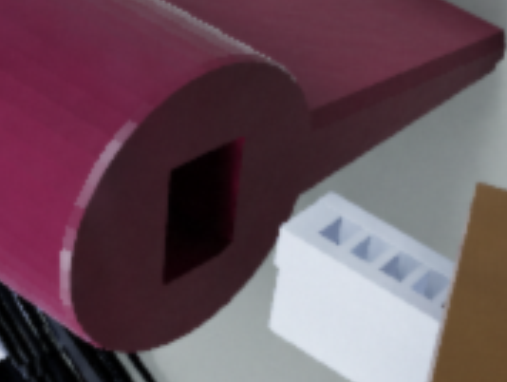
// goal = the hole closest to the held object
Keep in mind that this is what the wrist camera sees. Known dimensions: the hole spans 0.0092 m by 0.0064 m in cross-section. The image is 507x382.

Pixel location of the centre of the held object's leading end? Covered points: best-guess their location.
(296, 258)
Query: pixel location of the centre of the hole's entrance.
(203, 211)
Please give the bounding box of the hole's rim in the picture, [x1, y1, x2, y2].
[162, 134, 244, 287]
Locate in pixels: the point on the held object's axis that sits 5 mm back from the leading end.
(366, 300)
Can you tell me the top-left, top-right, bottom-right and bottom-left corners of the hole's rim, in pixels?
(169, 169), (244, 134), (232, 246), (162, 287)
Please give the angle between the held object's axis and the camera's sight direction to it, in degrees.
66°
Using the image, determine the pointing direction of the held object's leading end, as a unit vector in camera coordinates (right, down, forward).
[-0.84, -0.47, 0.25]
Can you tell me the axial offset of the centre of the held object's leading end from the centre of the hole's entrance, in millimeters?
9.9 mm
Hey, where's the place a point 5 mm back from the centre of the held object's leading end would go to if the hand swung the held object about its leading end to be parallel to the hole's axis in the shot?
(364, 300)
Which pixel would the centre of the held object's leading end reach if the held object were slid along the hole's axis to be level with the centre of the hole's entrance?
(170, 180)
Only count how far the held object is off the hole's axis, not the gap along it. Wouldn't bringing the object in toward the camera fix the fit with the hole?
No
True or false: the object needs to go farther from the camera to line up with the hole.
True
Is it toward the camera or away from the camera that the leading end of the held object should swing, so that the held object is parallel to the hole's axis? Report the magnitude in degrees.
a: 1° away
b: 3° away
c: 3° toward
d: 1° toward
b
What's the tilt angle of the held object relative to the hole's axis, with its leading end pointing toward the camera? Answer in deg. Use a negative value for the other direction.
3
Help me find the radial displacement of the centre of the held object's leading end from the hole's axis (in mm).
4.9 mm
